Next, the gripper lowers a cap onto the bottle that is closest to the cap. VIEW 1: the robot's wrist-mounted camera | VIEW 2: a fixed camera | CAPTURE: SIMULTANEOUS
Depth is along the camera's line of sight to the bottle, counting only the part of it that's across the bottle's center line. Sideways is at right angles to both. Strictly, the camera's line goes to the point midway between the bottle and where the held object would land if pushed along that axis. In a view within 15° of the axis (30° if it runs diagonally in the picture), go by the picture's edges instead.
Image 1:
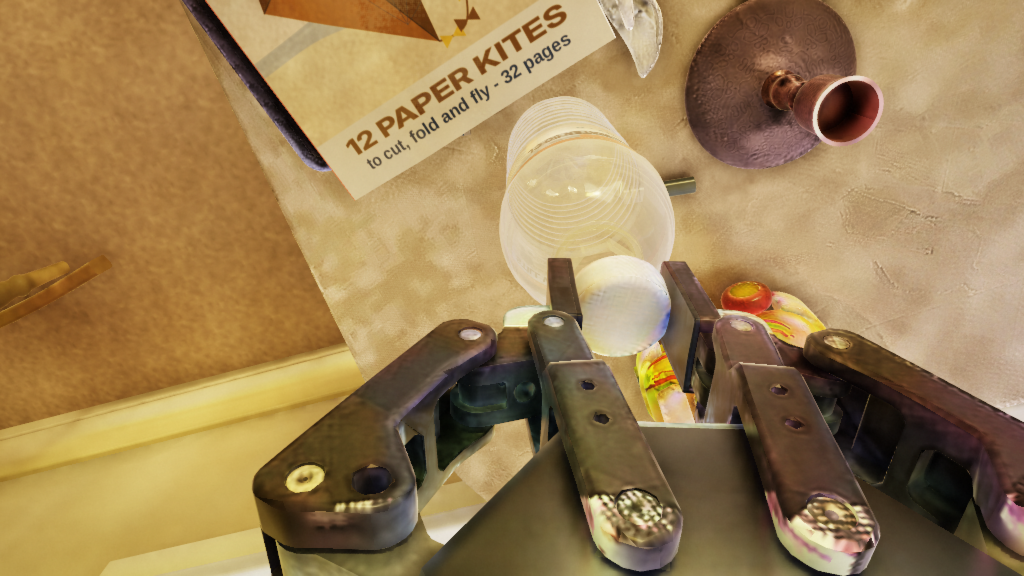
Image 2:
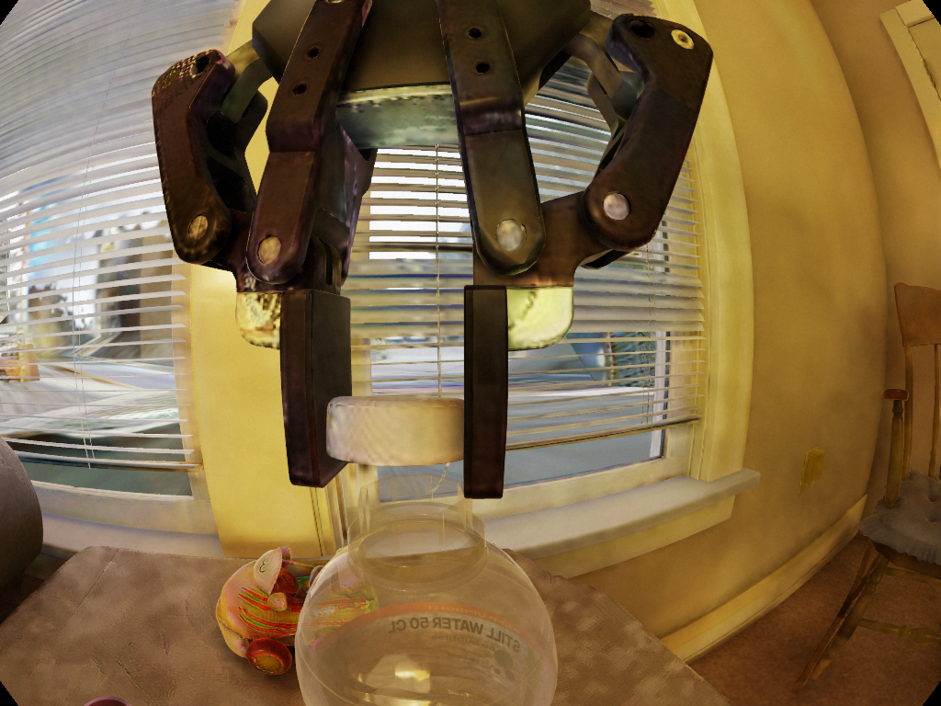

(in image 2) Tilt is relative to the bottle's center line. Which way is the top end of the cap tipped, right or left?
It's tipped right.
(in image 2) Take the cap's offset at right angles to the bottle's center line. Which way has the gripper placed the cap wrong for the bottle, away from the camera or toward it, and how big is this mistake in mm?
Away from the camera, 1.5 mm.
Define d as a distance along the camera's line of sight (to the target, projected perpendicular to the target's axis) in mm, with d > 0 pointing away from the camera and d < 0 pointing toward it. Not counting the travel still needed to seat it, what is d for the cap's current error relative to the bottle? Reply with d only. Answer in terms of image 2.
1.5
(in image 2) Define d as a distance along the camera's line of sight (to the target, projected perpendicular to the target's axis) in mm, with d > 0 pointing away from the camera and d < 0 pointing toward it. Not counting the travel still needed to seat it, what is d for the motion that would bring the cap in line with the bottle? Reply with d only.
-1.5
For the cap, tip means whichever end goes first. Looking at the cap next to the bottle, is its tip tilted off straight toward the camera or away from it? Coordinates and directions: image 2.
Its tip is tilted off toward the camera.
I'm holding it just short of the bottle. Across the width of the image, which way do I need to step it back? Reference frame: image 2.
To the right.
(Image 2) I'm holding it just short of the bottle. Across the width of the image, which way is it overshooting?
To the left.
